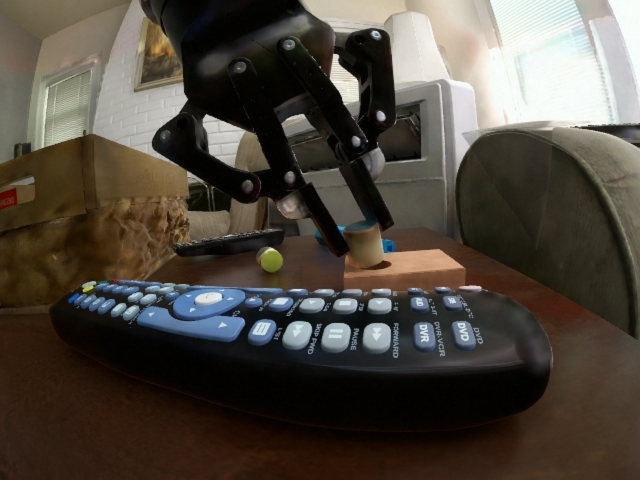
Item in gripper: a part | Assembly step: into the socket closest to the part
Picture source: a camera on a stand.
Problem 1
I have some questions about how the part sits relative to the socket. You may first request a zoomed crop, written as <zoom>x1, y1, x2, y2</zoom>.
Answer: <zoom>320, 190, 420, 290</zoom>
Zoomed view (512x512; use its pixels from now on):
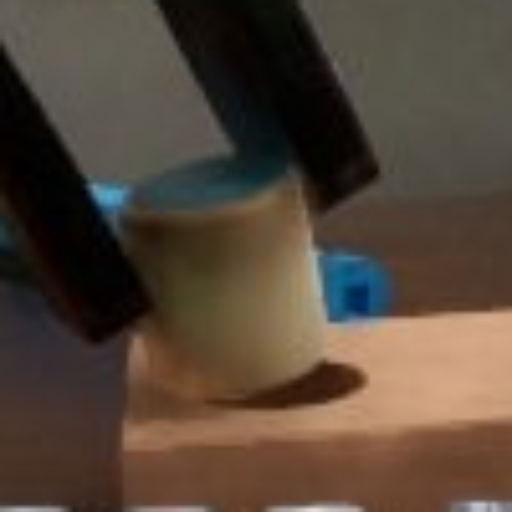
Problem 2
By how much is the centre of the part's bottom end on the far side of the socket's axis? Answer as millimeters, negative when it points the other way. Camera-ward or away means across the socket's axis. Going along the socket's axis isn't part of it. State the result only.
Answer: -1.0
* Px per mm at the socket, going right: 9.9
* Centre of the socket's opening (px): [273, 382]
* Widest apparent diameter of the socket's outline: 187 px
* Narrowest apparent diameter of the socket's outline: 50 px
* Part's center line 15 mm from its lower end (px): [212, 221]
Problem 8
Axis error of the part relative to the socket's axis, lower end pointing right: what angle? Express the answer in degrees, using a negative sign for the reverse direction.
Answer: +8
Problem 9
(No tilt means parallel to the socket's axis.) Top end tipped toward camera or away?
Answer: toward
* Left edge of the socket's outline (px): [180, 387]
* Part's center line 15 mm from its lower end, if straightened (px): [233, 212]
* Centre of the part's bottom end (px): [242, 361]
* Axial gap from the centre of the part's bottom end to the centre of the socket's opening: 2.7 mm
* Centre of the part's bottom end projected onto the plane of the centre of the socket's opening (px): [243, 386]
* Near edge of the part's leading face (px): [244, 399]
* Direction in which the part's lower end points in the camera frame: [0.25, 0.92, 0.29]
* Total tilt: 12°
